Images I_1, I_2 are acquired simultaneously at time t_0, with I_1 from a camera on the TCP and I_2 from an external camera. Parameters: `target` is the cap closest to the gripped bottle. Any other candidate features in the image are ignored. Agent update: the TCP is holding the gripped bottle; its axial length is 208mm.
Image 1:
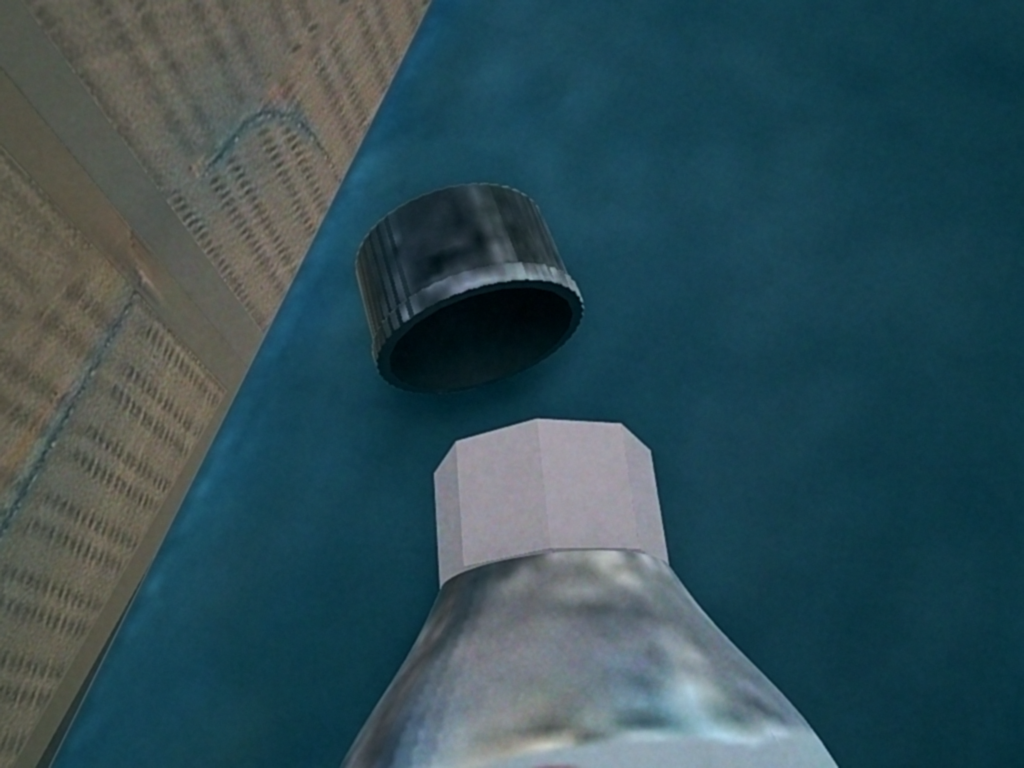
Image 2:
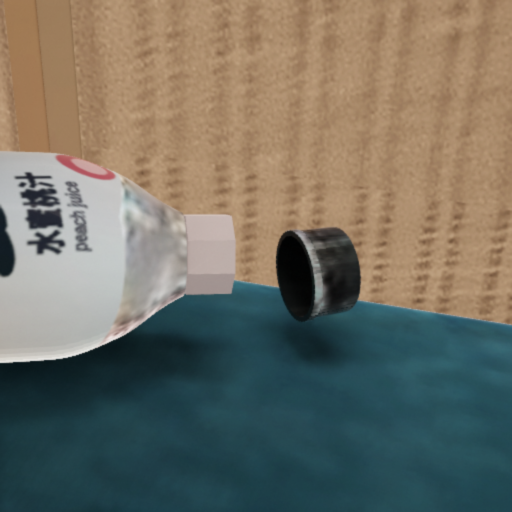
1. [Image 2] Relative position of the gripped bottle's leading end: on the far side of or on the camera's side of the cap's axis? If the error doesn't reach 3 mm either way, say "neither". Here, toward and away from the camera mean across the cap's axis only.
camera's side
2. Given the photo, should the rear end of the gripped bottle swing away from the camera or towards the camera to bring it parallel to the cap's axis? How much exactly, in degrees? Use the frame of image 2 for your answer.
towards, 10°
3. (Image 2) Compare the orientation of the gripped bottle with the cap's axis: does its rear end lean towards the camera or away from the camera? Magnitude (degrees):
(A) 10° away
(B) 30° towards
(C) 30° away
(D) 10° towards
A
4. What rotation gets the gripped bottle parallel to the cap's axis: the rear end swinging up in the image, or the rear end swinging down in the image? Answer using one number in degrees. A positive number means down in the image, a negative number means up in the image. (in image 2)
+8
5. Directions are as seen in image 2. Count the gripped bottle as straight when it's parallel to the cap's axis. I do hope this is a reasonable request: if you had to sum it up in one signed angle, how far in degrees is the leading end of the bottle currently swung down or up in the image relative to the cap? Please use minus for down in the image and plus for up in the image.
-8°
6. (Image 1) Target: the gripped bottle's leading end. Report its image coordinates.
x=541, y=461
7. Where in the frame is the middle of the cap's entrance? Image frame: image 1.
x=482, y=341
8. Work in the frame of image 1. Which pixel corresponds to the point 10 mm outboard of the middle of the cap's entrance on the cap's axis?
x=501, y=397
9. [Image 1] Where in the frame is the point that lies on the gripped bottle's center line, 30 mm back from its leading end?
x=568, y=703
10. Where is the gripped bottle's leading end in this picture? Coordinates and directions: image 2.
x=229, y=253
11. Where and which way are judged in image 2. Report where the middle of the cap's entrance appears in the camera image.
x=294, y=276
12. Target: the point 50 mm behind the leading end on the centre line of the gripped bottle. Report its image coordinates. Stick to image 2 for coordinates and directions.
x=78, y=255
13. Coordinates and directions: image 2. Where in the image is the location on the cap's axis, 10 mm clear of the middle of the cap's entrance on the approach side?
x=268, y=280
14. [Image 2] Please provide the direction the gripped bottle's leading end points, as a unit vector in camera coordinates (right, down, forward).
[0.98, -0.02, 0.19]
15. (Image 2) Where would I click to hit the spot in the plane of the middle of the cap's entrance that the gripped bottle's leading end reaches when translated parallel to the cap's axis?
x=299, y=243
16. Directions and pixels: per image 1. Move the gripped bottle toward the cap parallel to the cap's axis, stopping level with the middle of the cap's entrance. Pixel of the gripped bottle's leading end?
x=483, y=294
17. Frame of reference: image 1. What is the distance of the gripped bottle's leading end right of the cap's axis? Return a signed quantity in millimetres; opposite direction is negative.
+2.4
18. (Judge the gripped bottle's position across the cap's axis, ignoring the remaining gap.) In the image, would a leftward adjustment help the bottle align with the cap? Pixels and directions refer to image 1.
Yes
